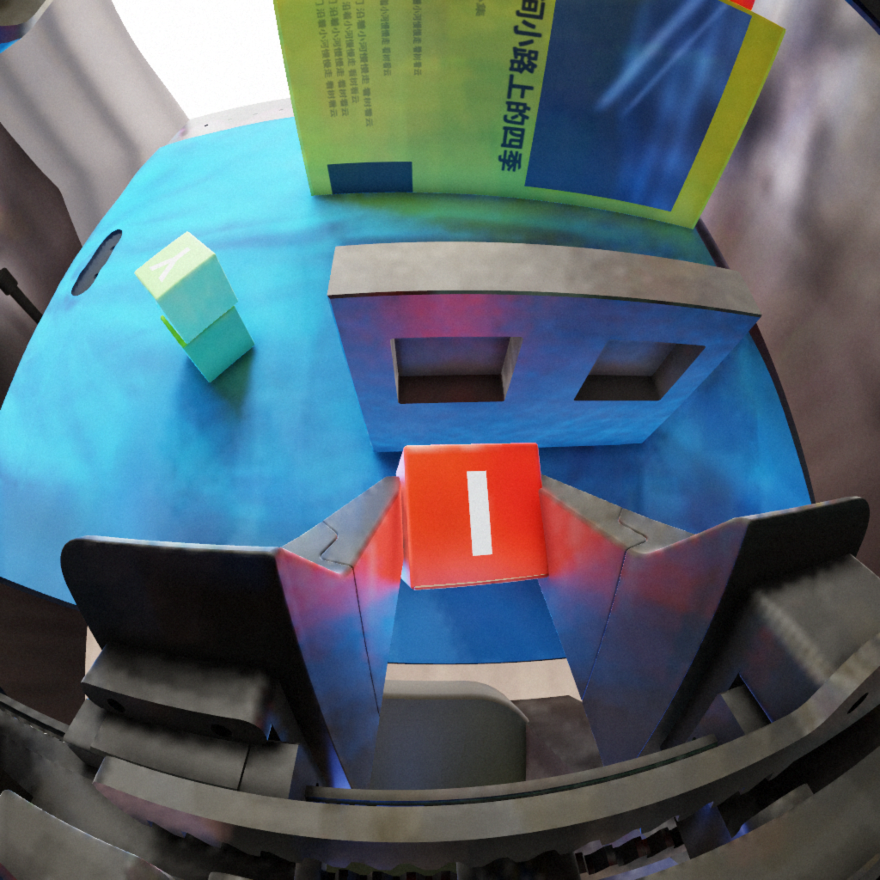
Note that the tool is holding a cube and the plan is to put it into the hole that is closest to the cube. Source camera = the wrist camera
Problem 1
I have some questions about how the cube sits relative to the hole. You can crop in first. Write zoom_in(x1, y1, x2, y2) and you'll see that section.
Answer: zoom_in(200, 230, 680, 710)
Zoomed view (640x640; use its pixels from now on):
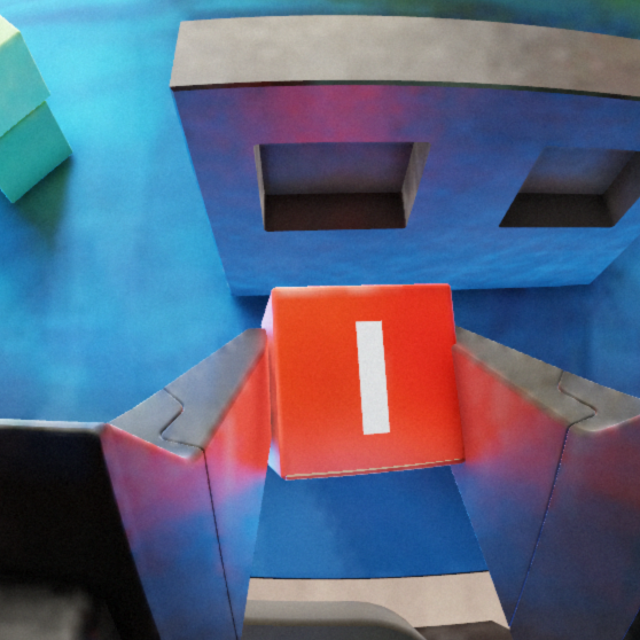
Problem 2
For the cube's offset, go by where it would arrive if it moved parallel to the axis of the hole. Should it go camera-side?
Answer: No.
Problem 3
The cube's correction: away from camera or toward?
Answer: Away from the camera.
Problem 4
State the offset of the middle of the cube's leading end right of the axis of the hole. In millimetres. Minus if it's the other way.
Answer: 0.0
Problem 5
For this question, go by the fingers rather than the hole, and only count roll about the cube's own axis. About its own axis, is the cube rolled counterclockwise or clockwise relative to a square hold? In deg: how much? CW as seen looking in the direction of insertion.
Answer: 7° clockwise
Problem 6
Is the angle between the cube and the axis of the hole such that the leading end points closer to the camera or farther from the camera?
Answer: Closer
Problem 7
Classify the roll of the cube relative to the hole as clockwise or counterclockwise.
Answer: Clockwise
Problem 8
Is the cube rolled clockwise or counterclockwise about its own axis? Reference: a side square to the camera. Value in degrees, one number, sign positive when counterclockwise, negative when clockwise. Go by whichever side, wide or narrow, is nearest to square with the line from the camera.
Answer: -12
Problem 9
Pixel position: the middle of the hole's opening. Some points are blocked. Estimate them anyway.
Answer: [339, 191]
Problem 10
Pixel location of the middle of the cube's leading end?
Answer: [346, 303]
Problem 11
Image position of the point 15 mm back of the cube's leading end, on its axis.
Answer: [352, 385]
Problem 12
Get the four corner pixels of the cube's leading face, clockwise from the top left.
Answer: [271, 285], [451, 282], [400, 316], [260, 321]
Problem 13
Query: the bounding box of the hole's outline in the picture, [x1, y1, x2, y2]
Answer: [253, 142, 432, 231]
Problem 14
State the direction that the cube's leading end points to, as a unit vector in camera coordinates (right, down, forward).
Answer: [-0.06, -0.97, 0.25]
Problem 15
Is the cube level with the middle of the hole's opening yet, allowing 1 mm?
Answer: No
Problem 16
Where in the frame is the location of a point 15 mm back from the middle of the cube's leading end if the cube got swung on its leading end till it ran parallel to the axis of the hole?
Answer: [351, 383]
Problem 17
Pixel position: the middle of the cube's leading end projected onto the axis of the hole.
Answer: [347, 314]
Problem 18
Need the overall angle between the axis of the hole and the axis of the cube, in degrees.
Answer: 10
